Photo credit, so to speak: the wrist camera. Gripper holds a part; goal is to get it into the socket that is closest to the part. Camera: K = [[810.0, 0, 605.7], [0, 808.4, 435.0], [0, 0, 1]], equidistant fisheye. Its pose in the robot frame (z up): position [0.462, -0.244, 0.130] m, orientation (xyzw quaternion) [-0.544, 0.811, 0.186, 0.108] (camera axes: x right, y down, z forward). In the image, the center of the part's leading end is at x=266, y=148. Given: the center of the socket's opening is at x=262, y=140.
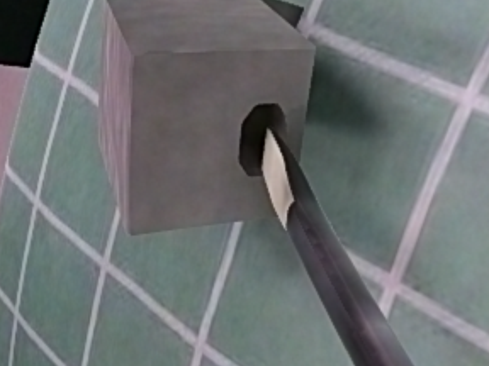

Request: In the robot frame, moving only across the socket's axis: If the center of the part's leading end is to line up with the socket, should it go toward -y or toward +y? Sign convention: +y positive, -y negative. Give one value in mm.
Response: 0

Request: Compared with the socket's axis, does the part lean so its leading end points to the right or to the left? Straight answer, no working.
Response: right

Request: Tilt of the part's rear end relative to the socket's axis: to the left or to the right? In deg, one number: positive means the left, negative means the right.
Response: 5

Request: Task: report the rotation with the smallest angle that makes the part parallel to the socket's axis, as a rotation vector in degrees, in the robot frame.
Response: [3, -4, 1]

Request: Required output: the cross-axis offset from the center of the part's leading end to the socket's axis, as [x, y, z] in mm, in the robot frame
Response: [0.1, -0.2, 0.0]

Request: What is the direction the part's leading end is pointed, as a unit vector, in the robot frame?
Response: [0.78, 0.45, -0.44]

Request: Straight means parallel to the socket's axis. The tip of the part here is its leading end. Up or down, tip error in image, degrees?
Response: Down 3°

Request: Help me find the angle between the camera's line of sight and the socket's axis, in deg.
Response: 28 deg

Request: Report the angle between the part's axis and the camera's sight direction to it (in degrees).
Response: 25 deg

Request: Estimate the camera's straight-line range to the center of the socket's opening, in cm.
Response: 14.1 cm

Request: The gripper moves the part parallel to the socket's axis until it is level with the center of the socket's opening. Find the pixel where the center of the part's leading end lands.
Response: x=262, y=142

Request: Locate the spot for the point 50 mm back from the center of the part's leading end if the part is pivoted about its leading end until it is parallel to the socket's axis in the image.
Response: x=389, y=310

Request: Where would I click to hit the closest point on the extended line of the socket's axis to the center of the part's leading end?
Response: x=267, y=147

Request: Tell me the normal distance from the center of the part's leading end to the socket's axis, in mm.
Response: 0 mm

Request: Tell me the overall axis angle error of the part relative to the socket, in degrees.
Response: 6 deg
